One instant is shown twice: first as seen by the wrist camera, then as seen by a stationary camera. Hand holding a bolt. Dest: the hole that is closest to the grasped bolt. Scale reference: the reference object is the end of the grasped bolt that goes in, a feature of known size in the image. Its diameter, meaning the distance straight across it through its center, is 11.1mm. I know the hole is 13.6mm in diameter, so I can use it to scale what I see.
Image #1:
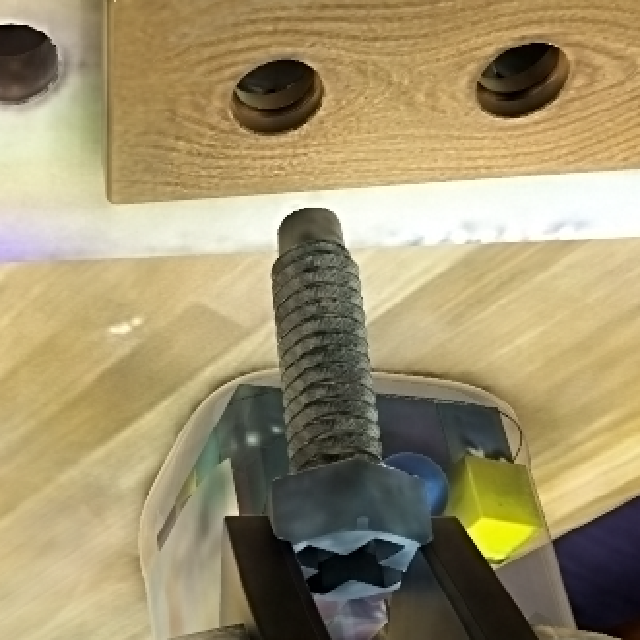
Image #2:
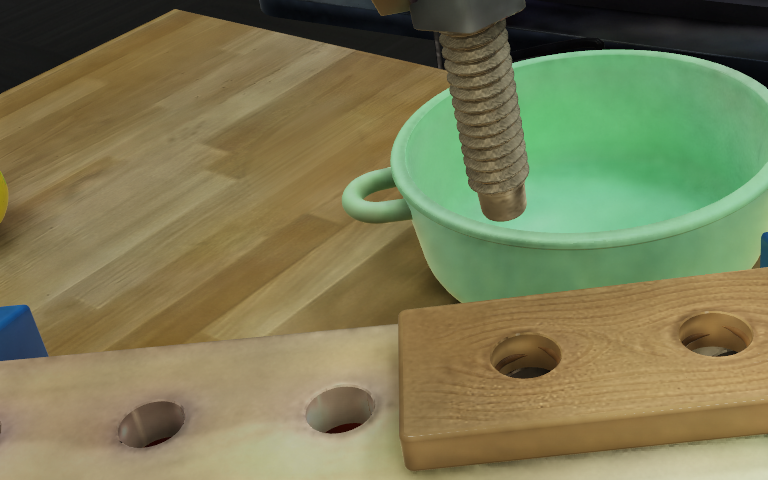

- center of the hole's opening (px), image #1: (277, 98)
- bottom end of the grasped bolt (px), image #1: (308, 225)
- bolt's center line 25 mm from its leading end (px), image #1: (326, 382)
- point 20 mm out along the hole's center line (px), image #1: (298, 196)
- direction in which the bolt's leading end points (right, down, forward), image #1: [-0.01, -0.89, 0.45]
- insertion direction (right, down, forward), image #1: [-0.07, -0.85, 0.51]
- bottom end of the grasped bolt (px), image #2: (504, 209)
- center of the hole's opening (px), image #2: (525, 354)
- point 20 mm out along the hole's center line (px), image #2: (517, 271)
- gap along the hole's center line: 30.5 mm
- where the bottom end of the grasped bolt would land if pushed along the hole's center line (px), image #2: (518, 338)
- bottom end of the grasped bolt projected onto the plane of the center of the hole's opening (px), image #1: (275, 70)
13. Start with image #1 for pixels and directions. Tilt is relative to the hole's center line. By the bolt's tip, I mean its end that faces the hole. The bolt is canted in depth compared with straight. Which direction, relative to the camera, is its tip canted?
Toward the camera
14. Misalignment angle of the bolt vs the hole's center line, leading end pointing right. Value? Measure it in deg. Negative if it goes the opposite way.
+5
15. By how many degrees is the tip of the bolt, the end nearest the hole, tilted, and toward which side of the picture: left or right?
5° to the right
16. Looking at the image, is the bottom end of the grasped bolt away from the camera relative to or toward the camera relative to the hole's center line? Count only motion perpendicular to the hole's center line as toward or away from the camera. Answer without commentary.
toward
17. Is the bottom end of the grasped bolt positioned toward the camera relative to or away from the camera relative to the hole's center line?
toward
